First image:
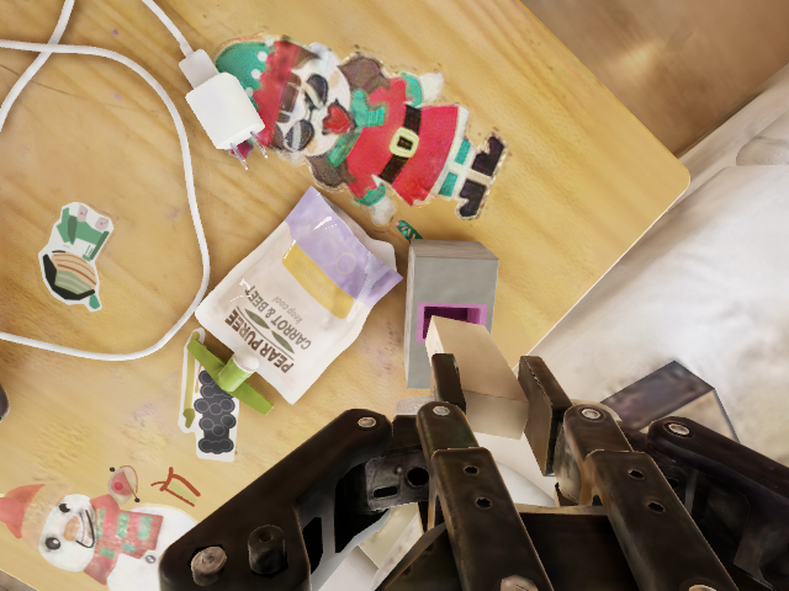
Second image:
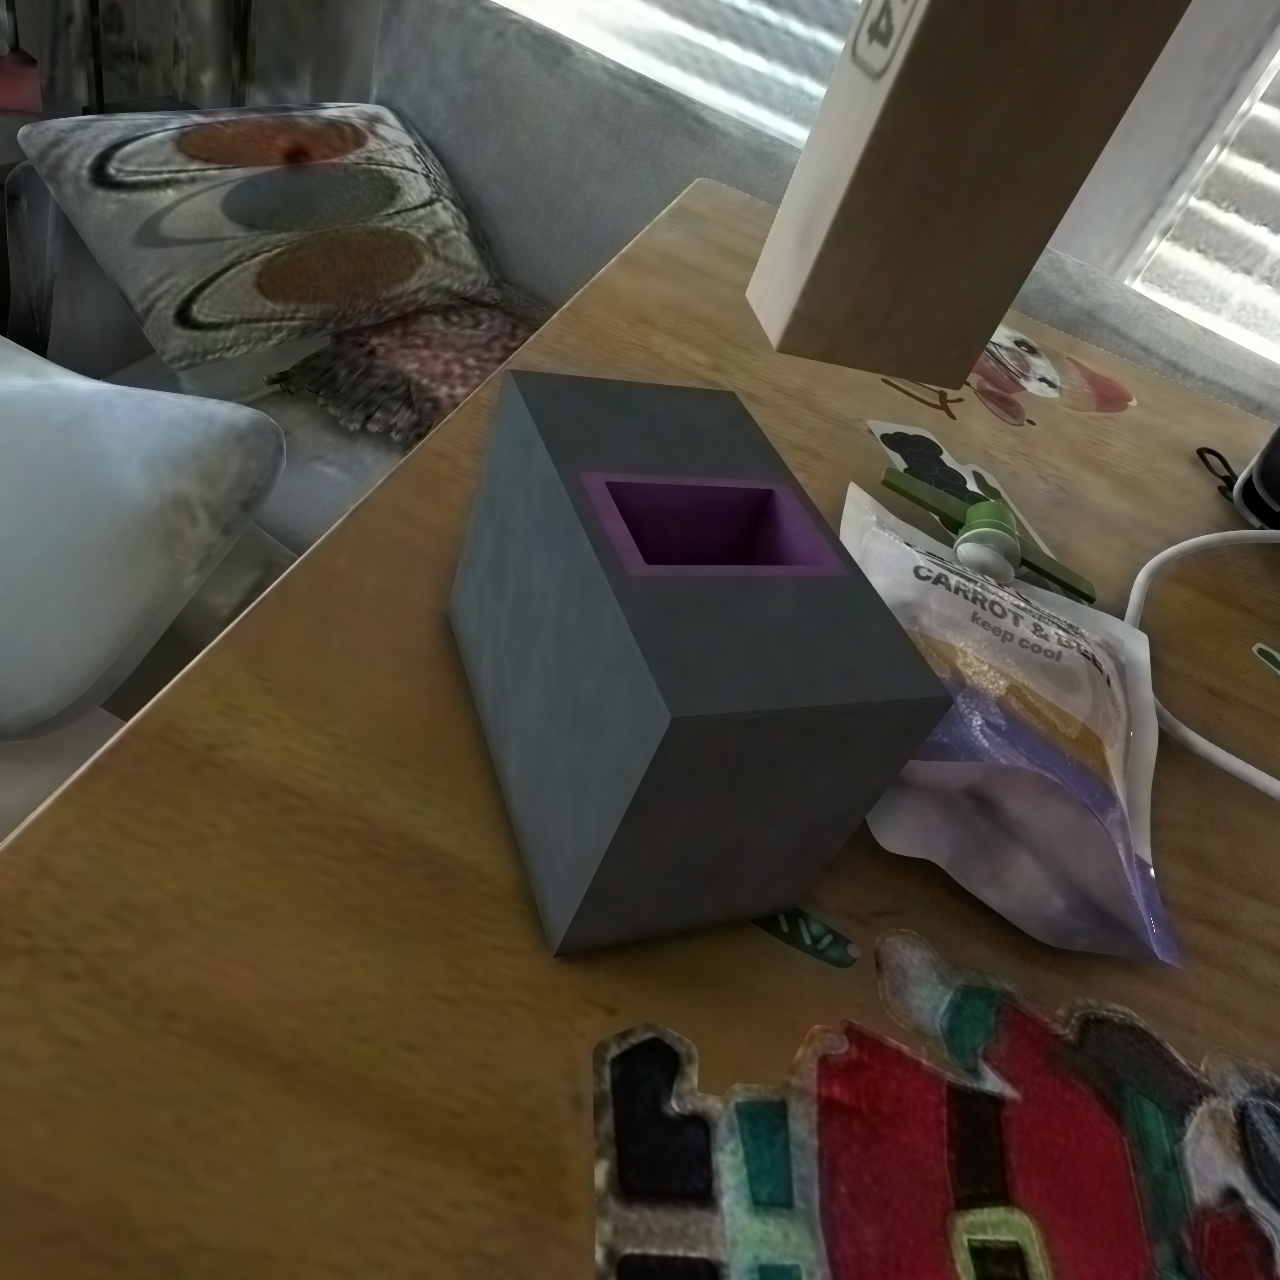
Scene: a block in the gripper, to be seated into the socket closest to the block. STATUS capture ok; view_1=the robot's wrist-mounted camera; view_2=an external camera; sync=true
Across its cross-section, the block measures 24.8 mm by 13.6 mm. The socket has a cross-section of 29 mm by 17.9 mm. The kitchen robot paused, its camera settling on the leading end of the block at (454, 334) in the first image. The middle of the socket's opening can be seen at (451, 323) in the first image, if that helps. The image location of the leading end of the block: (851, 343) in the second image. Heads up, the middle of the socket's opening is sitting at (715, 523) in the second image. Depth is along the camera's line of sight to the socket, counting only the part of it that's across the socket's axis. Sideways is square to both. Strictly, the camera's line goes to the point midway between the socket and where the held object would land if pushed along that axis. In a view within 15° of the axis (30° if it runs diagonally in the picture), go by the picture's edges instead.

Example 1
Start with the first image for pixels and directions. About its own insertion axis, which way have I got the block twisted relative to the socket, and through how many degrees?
Clockwise, through 10 degrees.
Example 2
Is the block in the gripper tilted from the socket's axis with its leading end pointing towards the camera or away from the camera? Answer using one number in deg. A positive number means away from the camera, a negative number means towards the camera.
0
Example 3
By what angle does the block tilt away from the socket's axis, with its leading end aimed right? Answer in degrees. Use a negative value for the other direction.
0
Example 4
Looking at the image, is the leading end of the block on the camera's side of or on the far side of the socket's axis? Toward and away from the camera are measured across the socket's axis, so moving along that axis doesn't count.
Camera's side
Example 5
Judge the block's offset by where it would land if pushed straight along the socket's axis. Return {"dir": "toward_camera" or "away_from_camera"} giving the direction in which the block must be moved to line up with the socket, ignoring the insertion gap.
{"dir": "away_from_camera"}
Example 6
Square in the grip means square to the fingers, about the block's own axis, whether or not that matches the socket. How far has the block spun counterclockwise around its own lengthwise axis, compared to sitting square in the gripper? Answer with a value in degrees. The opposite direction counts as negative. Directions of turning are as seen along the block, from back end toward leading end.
-11
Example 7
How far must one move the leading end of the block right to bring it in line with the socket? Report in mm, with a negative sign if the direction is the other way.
0.3
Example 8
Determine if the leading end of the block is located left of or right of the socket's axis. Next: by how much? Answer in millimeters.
Left, 0.3 mm
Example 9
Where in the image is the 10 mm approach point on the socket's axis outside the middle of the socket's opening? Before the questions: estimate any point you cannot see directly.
(454, 330)
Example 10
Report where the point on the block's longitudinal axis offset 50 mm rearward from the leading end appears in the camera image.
(474, 381)
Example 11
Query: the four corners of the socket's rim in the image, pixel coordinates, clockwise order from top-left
(424, 306), (480, 308), (477, 340), (422, 339)
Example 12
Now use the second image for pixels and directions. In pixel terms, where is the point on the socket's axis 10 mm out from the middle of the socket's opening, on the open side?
(741, 466)
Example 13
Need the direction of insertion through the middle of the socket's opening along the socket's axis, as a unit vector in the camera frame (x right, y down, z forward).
[-0.30, 0.70, 0.65]
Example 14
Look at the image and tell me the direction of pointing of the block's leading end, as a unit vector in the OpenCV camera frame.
[-0.30, 0.70, 0.65]
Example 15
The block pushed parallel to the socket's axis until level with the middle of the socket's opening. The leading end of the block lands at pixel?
(749, 550)
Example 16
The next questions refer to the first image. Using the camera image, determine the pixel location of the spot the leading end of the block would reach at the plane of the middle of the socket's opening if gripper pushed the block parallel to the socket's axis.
(446, 313)
